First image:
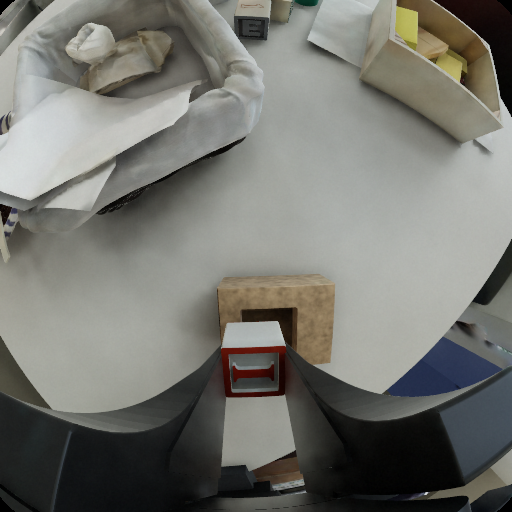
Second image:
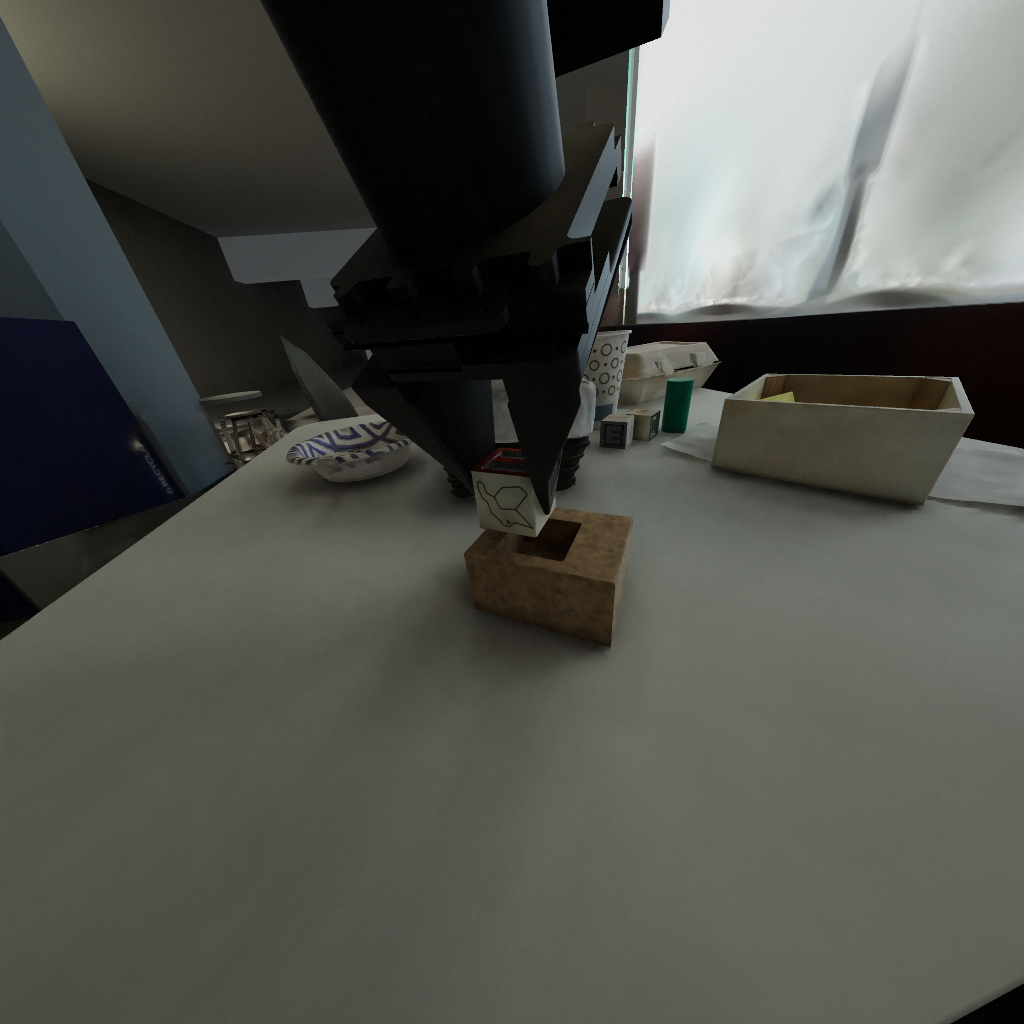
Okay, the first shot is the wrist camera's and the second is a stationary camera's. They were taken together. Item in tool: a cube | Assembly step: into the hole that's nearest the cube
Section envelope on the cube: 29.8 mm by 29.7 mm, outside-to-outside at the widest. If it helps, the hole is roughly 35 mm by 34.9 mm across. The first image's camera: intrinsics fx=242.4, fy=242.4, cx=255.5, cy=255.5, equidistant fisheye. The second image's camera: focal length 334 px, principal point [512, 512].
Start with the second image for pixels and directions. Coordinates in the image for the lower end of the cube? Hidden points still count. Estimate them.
[518, 517]
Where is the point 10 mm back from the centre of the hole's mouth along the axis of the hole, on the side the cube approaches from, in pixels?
[539, 518]
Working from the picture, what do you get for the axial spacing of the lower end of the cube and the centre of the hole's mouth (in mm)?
10.2
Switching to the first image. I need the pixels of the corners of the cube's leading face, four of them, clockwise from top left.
[226, 322], [278, 320], [278, 364], [229, 366]
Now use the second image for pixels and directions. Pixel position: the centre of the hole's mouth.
[540, 535]
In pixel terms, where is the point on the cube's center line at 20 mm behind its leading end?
[515, 481]
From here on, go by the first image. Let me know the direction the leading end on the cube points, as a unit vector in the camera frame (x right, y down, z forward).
[-0.03, -0.11, 0.99]
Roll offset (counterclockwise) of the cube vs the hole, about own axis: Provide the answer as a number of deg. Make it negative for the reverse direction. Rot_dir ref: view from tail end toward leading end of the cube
0
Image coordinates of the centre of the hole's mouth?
[269, 334]
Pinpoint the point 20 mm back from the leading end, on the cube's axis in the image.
[254, 362]
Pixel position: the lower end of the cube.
[253, 344]
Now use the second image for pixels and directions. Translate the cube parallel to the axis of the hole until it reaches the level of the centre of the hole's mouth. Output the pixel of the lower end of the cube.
[520, 533]
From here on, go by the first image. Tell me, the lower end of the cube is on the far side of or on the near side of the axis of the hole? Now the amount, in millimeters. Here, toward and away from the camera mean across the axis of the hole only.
1.0 mm to the far side
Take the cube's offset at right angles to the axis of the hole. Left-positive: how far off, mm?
10.3 mm
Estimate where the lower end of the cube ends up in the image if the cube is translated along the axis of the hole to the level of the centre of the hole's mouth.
[253, 337]
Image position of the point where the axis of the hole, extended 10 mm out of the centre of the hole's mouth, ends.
[270, 341]
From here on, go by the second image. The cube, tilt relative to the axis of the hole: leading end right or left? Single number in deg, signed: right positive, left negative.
0
